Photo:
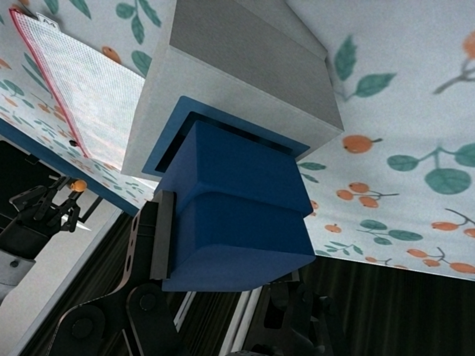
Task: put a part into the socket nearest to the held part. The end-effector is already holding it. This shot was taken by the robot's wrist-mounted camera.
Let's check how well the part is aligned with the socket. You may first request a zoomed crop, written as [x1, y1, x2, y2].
[100, 80, 340, 320]
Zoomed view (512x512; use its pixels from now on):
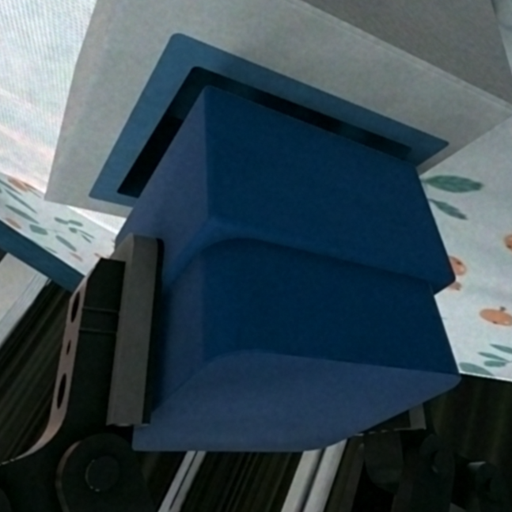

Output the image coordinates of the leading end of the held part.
[260, 201]

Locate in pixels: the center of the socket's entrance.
[256, 172]

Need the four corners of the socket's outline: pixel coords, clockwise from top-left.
[193, 64], [415, 148], [292, 235], [115, 193]

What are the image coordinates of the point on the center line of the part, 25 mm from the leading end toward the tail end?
[269, 277]

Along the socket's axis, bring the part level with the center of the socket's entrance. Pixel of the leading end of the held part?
[261, 173]

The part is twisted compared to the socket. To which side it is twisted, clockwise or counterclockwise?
Clockwise

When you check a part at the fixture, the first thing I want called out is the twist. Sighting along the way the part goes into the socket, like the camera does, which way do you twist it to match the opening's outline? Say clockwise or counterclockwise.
counterclockwise

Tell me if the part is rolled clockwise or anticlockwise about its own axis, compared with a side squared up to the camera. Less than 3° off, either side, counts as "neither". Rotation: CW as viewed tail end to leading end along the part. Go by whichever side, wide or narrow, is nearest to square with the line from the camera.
Clockwise

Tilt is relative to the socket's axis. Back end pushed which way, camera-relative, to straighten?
Away from the camera.

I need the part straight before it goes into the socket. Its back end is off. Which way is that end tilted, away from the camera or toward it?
Toward the camera.

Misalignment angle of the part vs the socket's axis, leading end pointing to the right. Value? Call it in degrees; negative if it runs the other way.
-6
